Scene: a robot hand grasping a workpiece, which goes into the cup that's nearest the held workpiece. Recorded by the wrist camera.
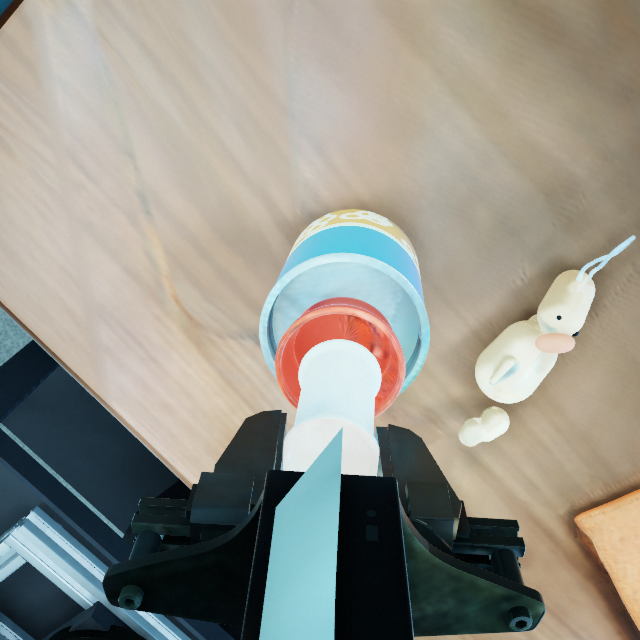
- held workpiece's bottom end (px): [339, 375]
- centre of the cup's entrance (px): [339, 369]
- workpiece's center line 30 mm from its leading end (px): [334, 423]
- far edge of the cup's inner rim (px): [332, 421]
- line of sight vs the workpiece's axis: 30°
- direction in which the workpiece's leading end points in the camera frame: [0.08, -0.43, 0.90]
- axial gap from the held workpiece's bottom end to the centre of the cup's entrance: 4.9 mm
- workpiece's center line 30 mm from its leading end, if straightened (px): [333, 417]
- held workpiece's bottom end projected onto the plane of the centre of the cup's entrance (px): [340, 369]
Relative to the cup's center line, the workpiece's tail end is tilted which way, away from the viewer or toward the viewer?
away
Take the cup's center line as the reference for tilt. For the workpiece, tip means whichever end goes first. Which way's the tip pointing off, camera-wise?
Toward the camera.
